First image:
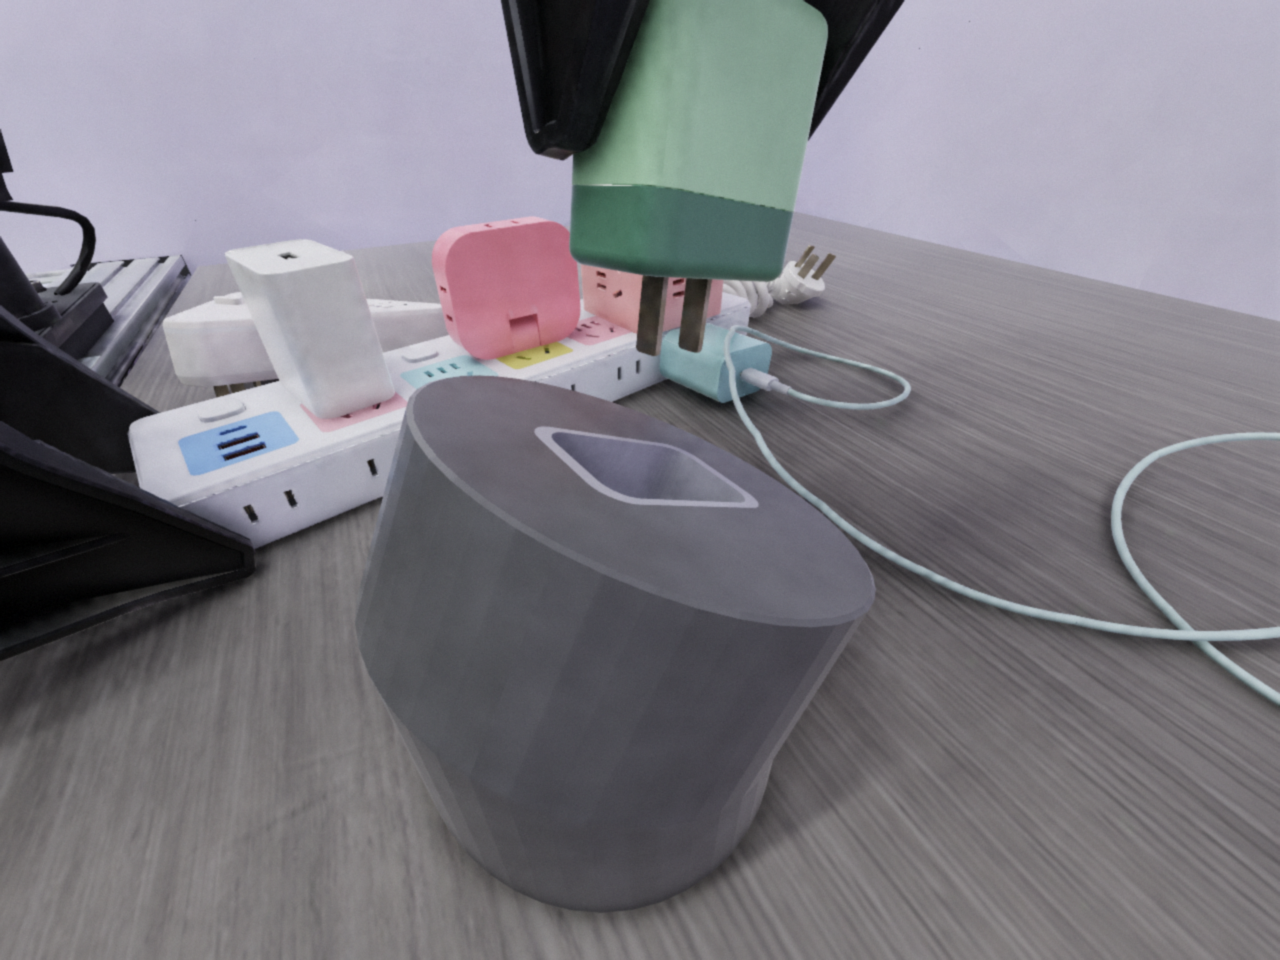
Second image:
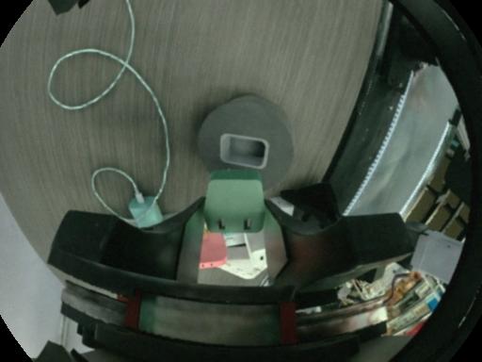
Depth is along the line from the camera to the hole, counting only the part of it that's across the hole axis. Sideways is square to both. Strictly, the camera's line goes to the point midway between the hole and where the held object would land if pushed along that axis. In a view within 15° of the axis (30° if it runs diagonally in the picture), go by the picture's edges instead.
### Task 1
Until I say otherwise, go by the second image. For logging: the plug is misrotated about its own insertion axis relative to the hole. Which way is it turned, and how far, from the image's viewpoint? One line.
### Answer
counterclockwise 3 degrees

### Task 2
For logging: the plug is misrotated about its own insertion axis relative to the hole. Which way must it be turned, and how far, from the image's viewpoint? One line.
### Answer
clockwise 3 degrees

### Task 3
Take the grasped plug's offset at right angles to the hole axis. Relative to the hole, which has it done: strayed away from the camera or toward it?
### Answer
away

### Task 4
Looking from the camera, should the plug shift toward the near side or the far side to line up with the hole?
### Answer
Near side

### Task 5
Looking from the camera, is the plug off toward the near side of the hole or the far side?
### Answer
Far side

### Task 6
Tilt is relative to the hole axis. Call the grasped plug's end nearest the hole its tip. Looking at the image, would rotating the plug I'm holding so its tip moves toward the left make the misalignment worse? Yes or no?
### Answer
Yes

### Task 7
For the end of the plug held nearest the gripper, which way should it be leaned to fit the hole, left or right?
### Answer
left
